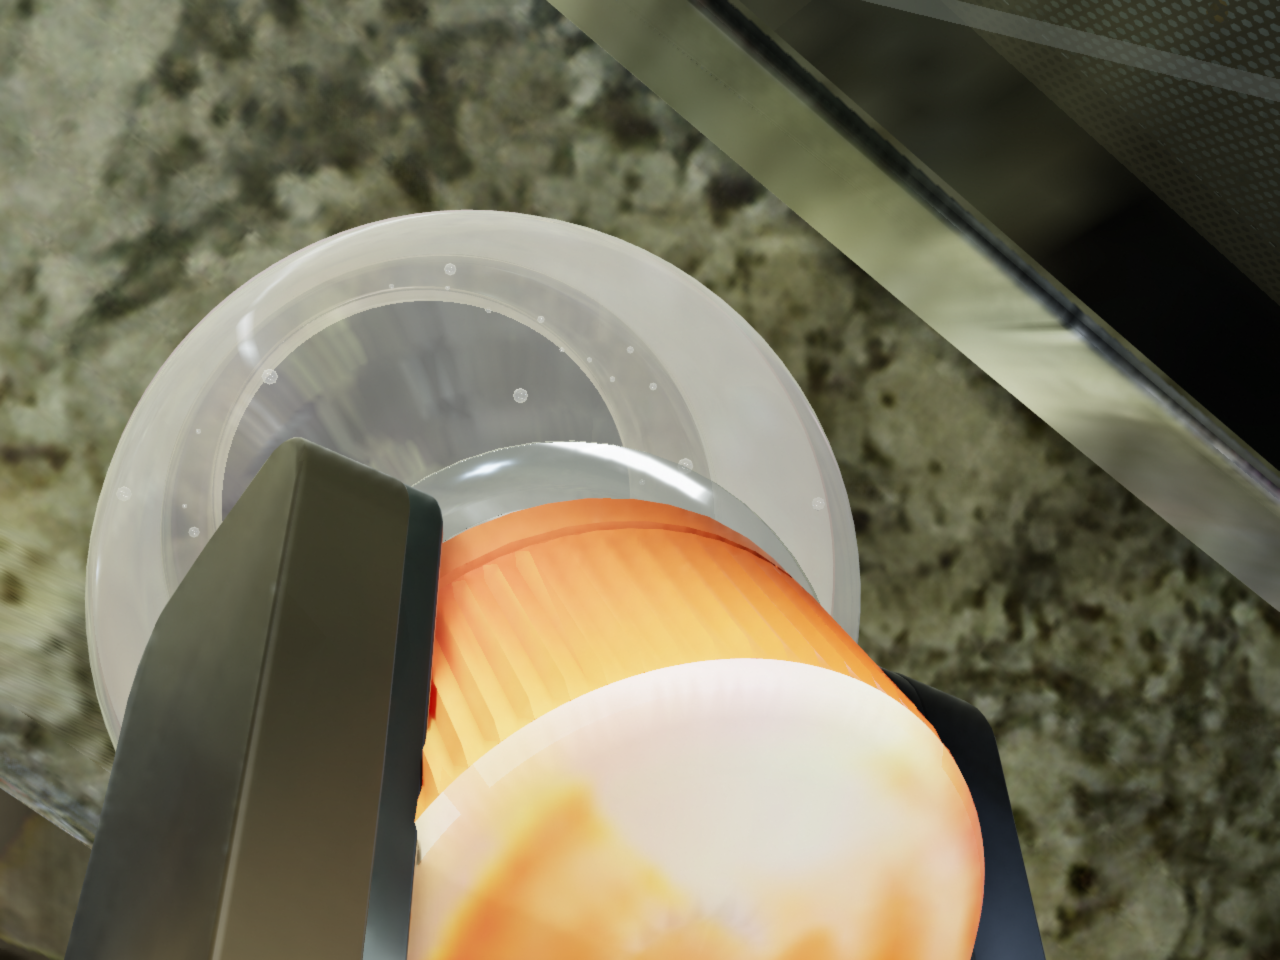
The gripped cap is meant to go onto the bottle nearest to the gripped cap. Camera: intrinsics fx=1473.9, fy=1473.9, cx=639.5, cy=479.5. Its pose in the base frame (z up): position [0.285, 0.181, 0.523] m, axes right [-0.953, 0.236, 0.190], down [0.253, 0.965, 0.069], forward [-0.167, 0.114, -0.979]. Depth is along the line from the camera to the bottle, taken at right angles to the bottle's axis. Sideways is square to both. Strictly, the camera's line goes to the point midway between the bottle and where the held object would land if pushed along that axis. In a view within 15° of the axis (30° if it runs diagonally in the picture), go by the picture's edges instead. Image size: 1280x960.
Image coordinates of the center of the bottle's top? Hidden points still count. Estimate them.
(568, 731)
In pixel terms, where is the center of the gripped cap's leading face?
(573, 768)
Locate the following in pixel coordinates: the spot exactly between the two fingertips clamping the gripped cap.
(579, 649)
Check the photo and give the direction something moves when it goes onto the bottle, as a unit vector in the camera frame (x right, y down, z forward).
[-0.19, -0.07, 0.98]
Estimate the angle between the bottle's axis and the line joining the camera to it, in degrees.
16
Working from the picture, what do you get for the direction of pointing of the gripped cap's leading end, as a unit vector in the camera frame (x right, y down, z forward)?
[-0.32, -0.35, 0.88]
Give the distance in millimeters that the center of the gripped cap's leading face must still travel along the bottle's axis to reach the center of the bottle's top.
8.5 mm
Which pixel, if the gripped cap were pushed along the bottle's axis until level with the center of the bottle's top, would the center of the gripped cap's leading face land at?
(551, 729)
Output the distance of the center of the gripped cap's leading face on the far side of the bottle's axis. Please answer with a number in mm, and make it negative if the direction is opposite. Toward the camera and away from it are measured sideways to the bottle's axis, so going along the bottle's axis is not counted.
-0.7
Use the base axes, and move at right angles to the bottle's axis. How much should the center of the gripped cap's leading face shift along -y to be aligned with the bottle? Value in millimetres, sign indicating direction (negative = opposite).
-0.4
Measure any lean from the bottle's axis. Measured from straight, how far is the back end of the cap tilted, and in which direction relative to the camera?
19°, away from the camera
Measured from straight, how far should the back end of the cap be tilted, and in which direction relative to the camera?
19°, toward the camera
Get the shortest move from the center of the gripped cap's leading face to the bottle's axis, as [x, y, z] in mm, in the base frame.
[-0.9, 0.4, 0.0]
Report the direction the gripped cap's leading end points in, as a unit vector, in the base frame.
[0.07, -0.31, -0.95]
